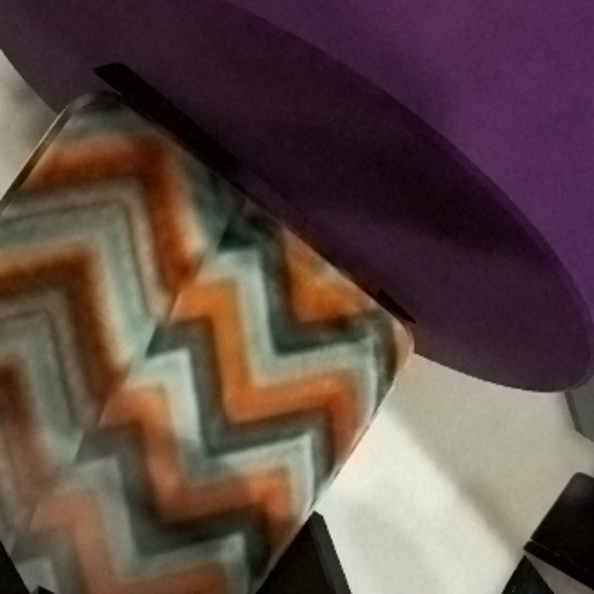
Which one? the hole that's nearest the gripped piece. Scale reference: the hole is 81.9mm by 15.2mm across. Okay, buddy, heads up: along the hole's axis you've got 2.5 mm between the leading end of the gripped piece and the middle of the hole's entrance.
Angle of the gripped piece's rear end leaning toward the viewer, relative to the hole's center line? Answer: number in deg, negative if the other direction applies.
0
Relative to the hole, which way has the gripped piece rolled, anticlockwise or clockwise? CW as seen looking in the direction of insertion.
anticlockwise
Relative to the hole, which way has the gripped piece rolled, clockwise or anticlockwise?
anticlockwise
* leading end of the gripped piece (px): (264, 212)
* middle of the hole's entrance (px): (271, 204)
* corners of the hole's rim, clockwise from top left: (89, 69), (120, 61), (419, 324), (373, 309)
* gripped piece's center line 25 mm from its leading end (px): (188, 324)
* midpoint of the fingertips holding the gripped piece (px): (103, 421)
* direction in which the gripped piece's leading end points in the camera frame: [0.56, -0.83, 0.00]
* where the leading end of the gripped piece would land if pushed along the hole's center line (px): (271, 201)
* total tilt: 1 degree
